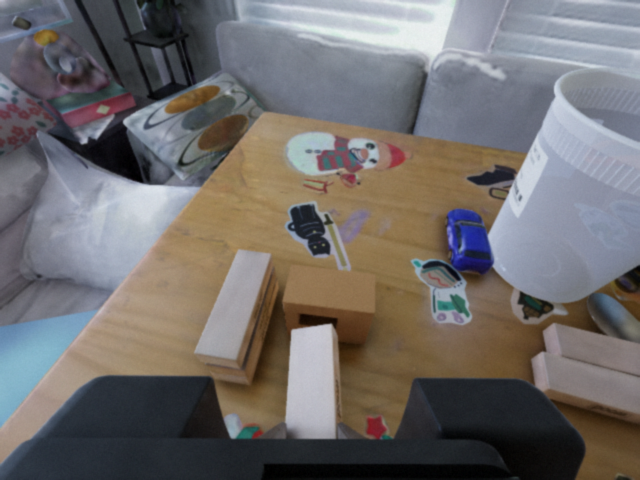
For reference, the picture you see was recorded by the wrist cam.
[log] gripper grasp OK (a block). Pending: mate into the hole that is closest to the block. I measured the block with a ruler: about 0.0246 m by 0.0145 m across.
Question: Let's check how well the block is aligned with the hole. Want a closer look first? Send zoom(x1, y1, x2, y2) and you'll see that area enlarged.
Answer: zoom(240, 240, 480, 480)
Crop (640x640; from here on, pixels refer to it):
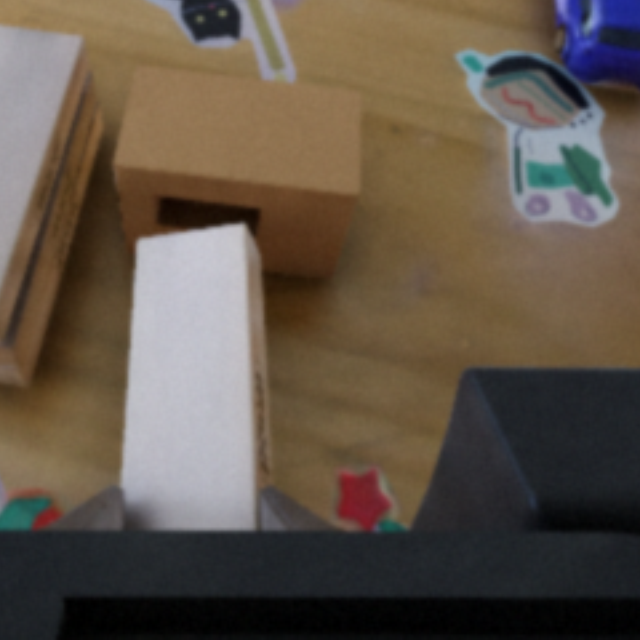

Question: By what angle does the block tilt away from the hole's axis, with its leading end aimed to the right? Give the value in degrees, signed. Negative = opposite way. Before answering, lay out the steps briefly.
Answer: Leading end at (199, 246)
50 mm back along its center line: (198, 501)
If it were straight, that would be at (161, 505)
The difference has a component of 35.5 px to the right
At about 5.58 px/mm, that's 35.5 / 5.58 = 6.4 mm
Its rear end leans asin(6.4 / 50) = 7° that way, so its leading end points to the left
=> -7

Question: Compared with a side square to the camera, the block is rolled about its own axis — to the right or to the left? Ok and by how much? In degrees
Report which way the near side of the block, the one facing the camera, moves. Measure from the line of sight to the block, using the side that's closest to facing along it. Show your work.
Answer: Across its leading end, its midline runs from (147, 253) to (253, 238)
Square to the camera, that would run from (144, 246) to (255, 246)
So it's rolled about 16° to the left
=> 16° left

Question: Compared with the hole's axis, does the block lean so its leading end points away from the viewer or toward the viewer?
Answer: away

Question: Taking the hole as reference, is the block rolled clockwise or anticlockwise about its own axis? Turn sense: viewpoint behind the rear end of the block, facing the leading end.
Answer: anticlockwise

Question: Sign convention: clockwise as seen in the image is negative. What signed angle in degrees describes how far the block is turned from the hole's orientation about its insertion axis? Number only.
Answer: 17

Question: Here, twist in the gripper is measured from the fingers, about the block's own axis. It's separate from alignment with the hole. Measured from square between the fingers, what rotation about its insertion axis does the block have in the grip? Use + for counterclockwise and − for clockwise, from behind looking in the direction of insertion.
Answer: 17°

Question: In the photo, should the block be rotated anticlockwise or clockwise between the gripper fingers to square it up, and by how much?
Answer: It should be rotated 17° clockwise between the fingers.

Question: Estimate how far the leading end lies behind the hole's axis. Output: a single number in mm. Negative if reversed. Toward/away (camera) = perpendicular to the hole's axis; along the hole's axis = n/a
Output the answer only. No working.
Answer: -14.1
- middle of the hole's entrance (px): (206, 216)
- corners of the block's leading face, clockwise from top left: (136, 237), (245, 220), (261, 254), (157, 269)
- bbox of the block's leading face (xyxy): [136, 220, 261, 269]
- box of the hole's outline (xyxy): [153, 194, 261, 237]
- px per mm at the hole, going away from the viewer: 1.8
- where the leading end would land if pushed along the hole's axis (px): (208, 189)
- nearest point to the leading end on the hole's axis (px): (198, 271)
